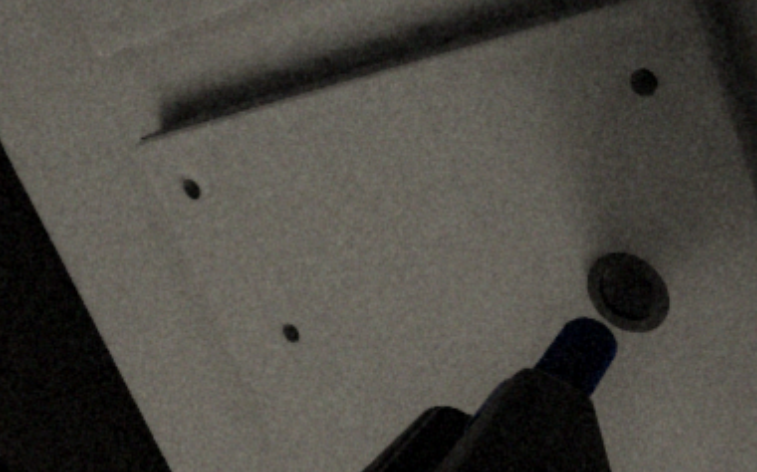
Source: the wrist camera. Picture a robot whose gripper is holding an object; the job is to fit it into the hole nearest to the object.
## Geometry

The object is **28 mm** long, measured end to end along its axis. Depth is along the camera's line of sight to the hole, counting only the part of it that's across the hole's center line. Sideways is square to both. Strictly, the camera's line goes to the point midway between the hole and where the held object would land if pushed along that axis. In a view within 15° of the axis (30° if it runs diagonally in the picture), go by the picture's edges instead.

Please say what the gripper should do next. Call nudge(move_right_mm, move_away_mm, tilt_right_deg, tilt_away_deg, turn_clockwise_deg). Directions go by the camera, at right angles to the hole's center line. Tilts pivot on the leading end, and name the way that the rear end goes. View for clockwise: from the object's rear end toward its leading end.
nudge(-0.5, -3.8, -4, 8, 0)
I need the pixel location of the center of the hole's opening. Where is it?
(627, 293)
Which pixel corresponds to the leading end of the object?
(588, 342)
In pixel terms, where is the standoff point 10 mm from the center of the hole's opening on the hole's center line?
(596, 328)
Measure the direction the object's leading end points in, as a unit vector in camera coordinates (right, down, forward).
[0.34, -0.36, 0.87]
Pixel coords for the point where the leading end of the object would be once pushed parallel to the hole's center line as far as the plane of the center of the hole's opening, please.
(616, 310)
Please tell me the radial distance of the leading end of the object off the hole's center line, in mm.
3.8 mm
